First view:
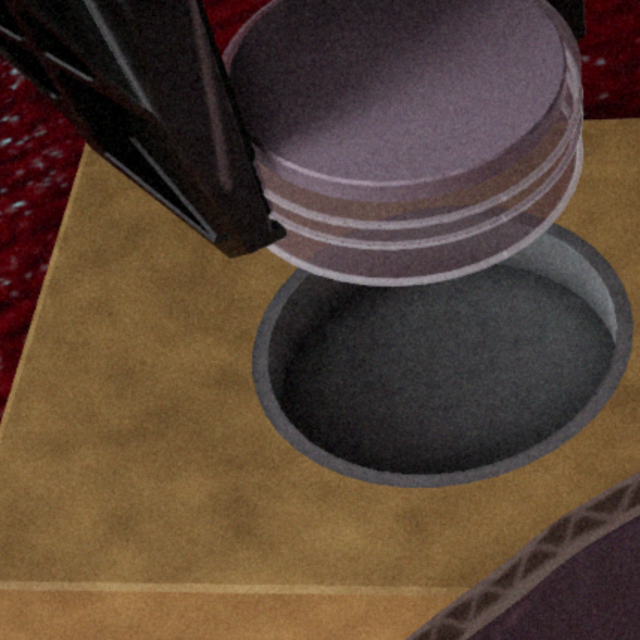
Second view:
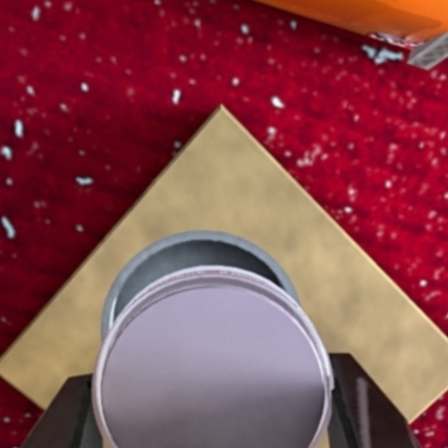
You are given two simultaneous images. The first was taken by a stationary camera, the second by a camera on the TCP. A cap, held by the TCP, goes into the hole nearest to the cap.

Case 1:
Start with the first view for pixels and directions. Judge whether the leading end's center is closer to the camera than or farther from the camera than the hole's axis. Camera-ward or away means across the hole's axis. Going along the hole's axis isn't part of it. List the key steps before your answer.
The first view: leading end at (404, 164), hole at (440, 338)
The second view: leading end at (212, 373), hole at (202, 333)
Let g be the gap along the axis, d the offset away from the first view's camera, and s the offset to the right in the first view
s ≈ -0.3 mm
In the first view it looks 19.1 mm out along the axis: 0.69 g + 0.72 d = 19.1
In the second view it looks 0.6 mm across the axis (right is positive): -0.61 d - 0.79 s = 0.6
Solving: g = 28.3 mm, d = -0.6 mm
=> closer

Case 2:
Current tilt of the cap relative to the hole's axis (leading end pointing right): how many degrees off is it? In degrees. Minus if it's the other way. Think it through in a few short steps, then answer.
Leading end at (404, 164)
10 mm back along its center line: (398, 93)
If it were straight, that would be at (391, 93)
The difference has a component of 6.9 px right
At about 9.62 px/mm, that's 6.9 / 9.62 = 0.7 mm
Its rear end leans asin(0.7 / 10) = 4° that way, so its leading end points left
=> -4

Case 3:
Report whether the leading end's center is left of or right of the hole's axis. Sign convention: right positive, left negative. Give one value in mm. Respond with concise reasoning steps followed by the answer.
Leading end at (404, 164), hole at (440, 338)
Gap along the axis ≈ 28.4 mm
Pushed straight in, it lands at (438, 343)
Its miss has a component of 2.3 px left
Scale that way ≈ 8.55 px/mm
Offset = 2.3 / 8.55 = 0.3 mm
=> -0.3

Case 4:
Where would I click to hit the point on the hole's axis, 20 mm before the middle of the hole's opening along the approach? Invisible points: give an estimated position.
(416, 216)

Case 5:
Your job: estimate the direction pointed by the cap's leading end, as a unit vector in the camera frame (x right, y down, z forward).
[0.10, 0.65, 0.75]

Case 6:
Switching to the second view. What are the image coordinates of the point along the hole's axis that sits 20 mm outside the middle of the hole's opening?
(206, 361)

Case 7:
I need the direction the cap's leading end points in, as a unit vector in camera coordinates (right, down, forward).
[0.02, -0.28, 0.96]

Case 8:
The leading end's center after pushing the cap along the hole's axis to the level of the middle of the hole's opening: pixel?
(205, 331)
